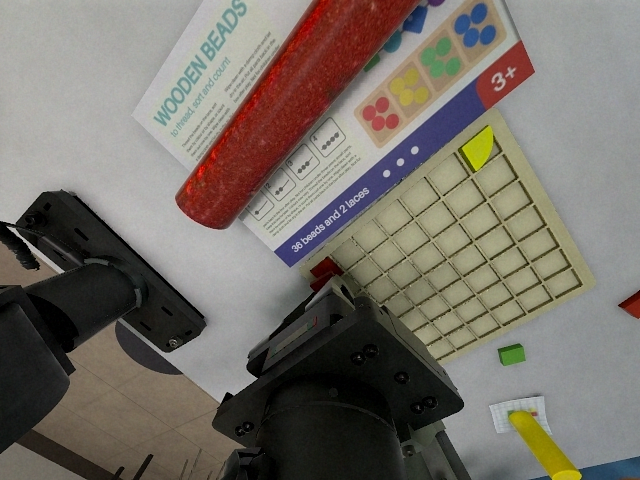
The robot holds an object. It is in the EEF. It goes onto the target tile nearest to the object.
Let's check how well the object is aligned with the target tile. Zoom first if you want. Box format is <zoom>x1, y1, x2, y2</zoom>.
<zoom>270, 230, 370, 330</zoom>
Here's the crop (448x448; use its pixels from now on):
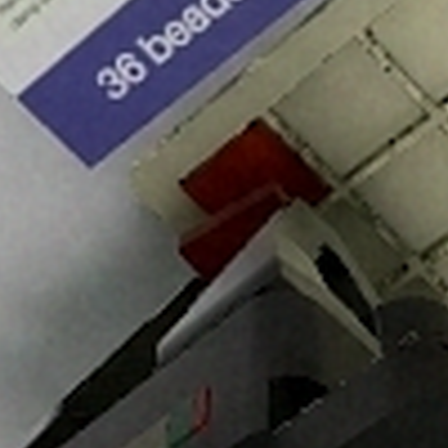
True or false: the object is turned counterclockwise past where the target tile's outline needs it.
False
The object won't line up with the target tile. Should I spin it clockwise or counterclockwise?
Spin it 9° counterclockwise.
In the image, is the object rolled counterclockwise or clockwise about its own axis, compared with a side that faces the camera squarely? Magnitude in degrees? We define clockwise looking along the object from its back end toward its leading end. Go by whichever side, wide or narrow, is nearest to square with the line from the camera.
35° counterclockwise
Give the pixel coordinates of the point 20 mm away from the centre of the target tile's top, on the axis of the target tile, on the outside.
(255, 239)
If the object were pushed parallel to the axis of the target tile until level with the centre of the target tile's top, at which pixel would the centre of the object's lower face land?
(259, 206)
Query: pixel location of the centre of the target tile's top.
(255, 191)
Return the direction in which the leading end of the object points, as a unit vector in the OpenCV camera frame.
[0.04, -0.36, 0.93]
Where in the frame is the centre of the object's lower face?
(259, 248)
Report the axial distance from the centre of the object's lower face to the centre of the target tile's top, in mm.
17.5
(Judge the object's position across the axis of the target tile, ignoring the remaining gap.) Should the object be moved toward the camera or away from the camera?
toward the camera
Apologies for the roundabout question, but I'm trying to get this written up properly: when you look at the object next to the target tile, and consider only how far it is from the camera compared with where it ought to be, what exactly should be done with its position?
Move it closer to the camera
